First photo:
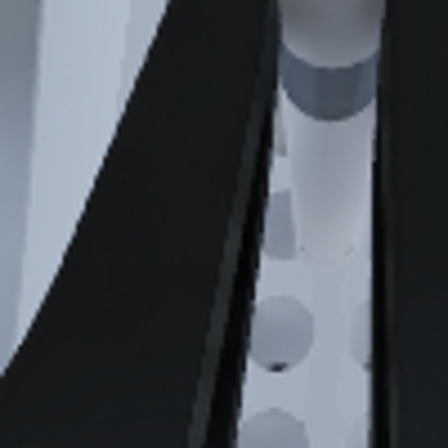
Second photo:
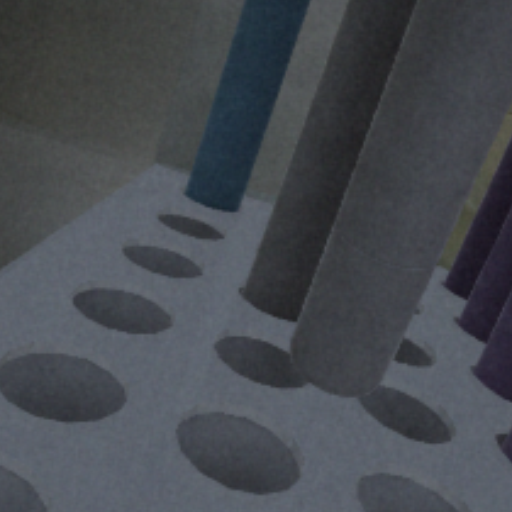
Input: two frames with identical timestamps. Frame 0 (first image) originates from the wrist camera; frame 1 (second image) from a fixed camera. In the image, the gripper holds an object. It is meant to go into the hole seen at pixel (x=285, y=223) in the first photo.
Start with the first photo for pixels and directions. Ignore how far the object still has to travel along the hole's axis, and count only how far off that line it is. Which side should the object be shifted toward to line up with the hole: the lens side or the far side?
the far side
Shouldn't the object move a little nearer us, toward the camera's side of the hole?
No
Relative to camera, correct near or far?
Far
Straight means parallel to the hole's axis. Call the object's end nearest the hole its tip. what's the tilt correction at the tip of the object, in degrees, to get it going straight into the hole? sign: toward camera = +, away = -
+8°
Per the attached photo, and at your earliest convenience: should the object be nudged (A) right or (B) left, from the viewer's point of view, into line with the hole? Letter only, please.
B
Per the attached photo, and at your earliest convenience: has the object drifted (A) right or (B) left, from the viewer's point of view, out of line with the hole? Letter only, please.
A
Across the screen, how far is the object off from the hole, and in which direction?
6 mm to the right
